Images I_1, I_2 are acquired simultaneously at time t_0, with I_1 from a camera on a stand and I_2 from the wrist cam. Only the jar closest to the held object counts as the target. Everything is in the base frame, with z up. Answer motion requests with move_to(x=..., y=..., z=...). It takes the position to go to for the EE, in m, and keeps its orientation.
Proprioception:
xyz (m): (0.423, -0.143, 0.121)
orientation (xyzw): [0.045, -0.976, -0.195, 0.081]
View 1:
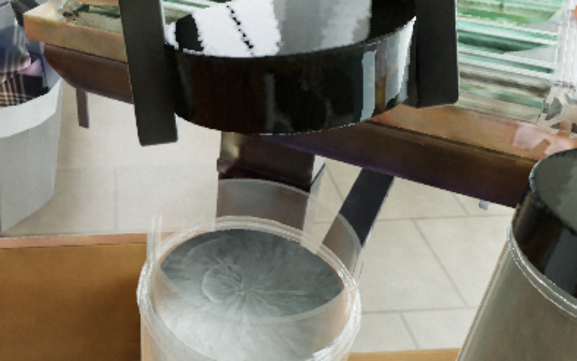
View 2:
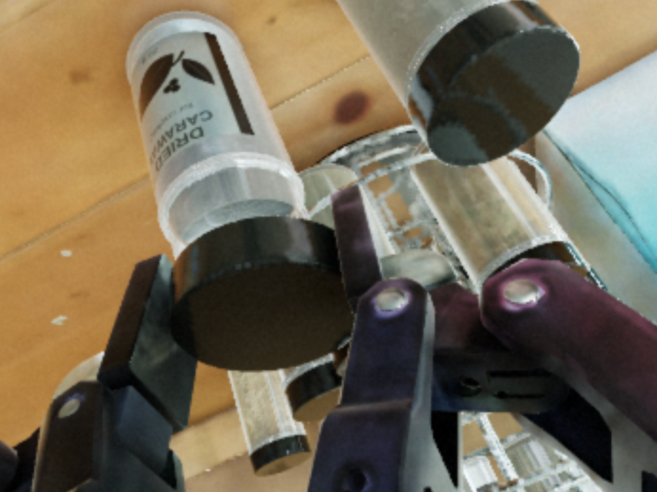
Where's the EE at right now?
(0.423, -0.143, 0.121)
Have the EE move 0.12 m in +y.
move_to(x=0.423, y=-0.023, z=0.121)
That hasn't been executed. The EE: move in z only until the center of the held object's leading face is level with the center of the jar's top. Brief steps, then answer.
Now at (0.423, -0.143, 0.121)
Move by (0.000, 0.000, -0.024)
x: 0.423 + 0.000 = 0.423
y: -0.143 + 0.000 = -0.143
z: 0.121 - 0.024 = 0.097
Final answer: move_to(x=0.423, y=-0.143, z=0.097)
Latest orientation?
[0.045, -0.976, -0.195, 0.081]
